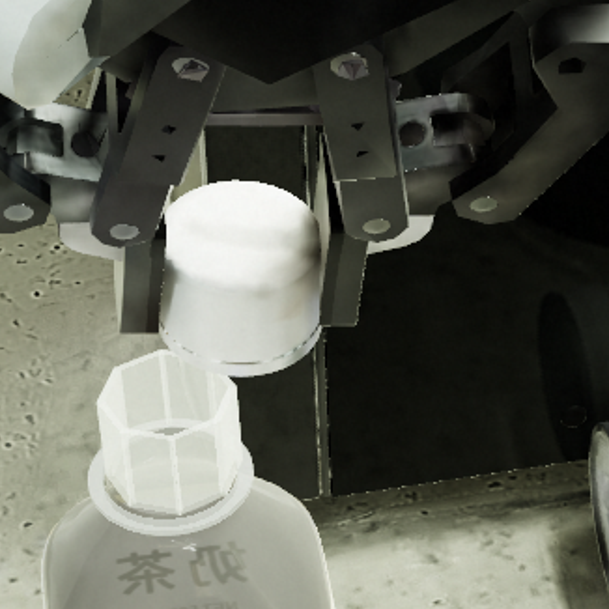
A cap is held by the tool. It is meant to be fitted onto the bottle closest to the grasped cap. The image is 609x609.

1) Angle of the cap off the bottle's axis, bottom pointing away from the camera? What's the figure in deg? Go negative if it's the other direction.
3
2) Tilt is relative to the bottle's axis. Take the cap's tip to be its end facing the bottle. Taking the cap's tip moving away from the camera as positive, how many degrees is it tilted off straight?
3°
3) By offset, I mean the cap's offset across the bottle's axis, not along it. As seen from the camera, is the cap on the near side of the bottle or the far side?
far
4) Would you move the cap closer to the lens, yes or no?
Yes
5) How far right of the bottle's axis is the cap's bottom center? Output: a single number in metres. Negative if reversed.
0.0148
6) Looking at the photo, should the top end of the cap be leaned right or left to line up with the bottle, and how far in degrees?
Left, 3°
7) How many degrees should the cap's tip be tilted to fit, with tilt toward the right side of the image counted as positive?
3°
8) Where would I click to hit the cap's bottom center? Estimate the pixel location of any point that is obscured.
[239, 320]
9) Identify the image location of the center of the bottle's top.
[167, 393]
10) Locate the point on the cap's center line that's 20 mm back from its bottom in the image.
[239, 240]
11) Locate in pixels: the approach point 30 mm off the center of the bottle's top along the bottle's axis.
[155, 270]
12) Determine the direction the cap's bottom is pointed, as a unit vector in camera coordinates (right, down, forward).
[-0.01, 0.72, 0.70]
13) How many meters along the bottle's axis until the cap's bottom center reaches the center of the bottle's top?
0.0087 m
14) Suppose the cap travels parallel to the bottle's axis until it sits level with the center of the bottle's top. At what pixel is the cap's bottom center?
[242, 355]
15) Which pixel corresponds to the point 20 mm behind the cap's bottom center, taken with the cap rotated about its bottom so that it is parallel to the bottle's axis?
[233, 238]
